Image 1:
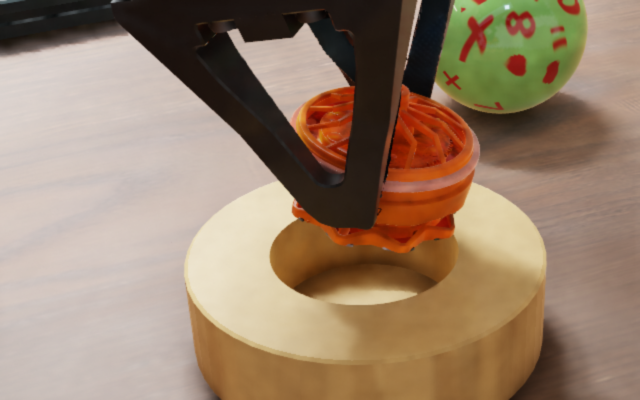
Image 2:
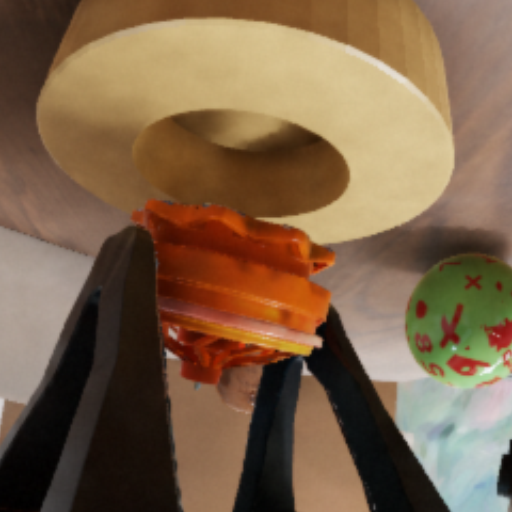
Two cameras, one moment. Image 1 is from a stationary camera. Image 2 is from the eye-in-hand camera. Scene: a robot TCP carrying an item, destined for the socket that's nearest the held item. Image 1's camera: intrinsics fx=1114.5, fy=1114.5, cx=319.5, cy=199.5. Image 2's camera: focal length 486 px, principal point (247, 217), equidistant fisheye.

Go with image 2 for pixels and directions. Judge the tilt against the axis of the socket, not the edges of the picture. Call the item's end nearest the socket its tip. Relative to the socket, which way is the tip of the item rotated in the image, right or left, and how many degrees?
Right, 6 degrees
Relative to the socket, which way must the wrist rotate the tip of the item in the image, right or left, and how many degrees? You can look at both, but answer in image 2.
Left, 6 degrees
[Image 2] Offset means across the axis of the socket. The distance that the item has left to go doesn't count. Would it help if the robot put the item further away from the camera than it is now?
No
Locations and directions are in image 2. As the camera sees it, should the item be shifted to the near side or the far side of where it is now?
the near side
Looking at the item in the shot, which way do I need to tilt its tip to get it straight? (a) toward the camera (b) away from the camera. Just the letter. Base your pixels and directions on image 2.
b
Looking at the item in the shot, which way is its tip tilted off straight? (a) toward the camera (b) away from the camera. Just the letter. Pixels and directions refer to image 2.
a
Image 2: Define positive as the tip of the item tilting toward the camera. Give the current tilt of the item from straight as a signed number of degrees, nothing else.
8
